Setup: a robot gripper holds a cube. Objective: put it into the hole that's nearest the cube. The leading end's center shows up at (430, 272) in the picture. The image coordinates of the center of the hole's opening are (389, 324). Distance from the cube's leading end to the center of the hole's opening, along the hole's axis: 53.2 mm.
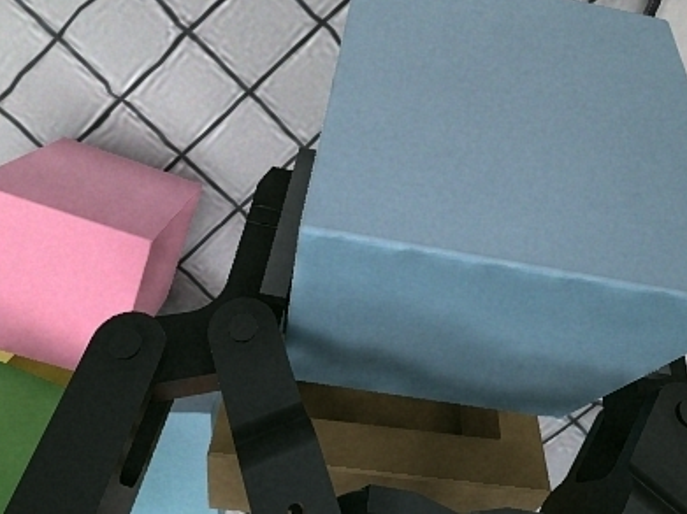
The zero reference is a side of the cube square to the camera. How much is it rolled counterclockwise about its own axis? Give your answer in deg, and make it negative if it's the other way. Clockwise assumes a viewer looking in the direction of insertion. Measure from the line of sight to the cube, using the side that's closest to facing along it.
23
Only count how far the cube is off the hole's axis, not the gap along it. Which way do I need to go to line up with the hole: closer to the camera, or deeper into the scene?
Deeper into the scene.
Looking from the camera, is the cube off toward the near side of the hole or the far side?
Near side
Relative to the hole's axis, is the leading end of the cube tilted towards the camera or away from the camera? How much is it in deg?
12° away
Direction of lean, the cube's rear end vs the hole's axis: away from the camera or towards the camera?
towards
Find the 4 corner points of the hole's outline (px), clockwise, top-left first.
(301, 233), (478, 261), (501, 441), (265, 412)
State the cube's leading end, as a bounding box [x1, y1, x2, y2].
[279, 153, 561, 423]
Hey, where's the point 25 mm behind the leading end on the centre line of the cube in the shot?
(454, 226)
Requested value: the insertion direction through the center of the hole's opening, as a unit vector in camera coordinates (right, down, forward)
[-0.19, 0.74, 0.64]
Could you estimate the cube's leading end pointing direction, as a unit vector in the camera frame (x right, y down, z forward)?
[-0.18, 0.58, 0.79]
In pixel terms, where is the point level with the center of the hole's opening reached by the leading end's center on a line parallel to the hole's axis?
(392, 368)
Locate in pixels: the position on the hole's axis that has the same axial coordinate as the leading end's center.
(423, 226)
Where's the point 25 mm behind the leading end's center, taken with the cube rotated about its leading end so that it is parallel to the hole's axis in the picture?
(454, 210)
